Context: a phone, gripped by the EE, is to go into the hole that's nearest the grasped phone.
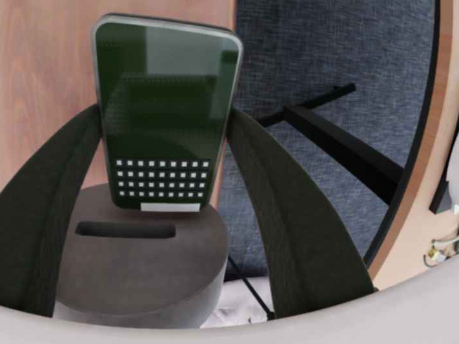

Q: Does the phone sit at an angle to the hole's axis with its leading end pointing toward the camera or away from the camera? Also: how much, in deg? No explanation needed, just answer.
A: Away, 15 degrees

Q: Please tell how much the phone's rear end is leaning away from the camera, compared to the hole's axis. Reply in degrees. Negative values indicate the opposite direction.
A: -15
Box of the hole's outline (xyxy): [75, 221, 175, 238]

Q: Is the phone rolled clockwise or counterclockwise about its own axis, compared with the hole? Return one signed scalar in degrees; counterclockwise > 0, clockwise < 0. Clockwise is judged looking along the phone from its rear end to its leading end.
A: 1
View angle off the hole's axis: 51 degrees
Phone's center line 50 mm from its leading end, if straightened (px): (160, 123)
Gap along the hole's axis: 9.3 mm
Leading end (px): (161, 205)
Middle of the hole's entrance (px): (124, 230)
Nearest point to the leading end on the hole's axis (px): (123, 217)
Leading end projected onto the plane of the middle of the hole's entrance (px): (161, 217)

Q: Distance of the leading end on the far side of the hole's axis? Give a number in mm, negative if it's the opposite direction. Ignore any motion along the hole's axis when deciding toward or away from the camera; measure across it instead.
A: 10.3

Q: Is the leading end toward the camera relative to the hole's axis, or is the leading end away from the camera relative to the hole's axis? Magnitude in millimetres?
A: Away, 10.3 mm
